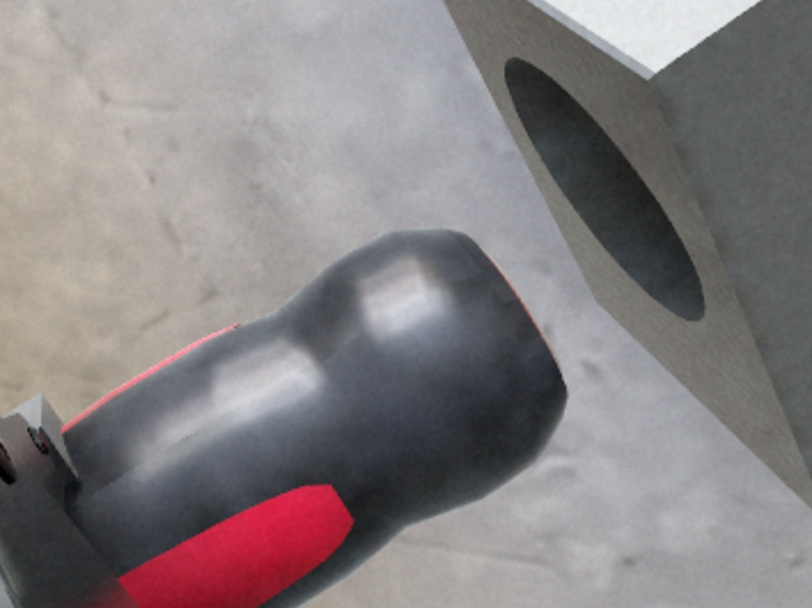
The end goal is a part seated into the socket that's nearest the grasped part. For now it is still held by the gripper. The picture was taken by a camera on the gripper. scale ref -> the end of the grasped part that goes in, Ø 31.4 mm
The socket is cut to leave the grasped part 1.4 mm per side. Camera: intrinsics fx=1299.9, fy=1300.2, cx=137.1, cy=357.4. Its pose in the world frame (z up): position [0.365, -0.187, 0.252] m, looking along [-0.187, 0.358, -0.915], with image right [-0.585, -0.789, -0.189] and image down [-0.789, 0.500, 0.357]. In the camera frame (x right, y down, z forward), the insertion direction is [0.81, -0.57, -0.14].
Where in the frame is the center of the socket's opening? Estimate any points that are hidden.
[600, 191]

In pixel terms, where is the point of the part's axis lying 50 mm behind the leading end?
[137, 539]

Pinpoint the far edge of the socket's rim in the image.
[576, 211]

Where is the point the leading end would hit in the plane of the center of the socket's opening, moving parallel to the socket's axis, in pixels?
[627, 238]

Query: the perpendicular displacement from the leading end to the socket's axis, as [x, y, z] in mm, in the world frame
[6.5, -0.3, 1.4]

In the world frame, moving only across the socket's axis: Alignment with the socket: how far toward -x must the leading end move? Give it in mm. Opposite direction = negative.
-6.5

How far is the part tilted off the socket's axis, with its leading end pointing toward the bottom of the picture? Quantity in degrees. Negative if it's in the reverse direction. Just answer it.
+3.2

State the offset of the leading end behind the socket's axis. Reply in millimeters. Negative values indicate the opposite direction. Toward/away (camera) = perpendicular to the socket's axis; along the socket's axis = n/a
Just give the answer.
+3.3

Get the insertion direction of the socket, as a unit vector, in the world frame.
[0.00, -0.97, -0.23]

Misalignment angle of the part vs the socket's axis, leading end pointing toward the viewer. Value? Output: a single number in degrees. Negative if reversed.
-1.2
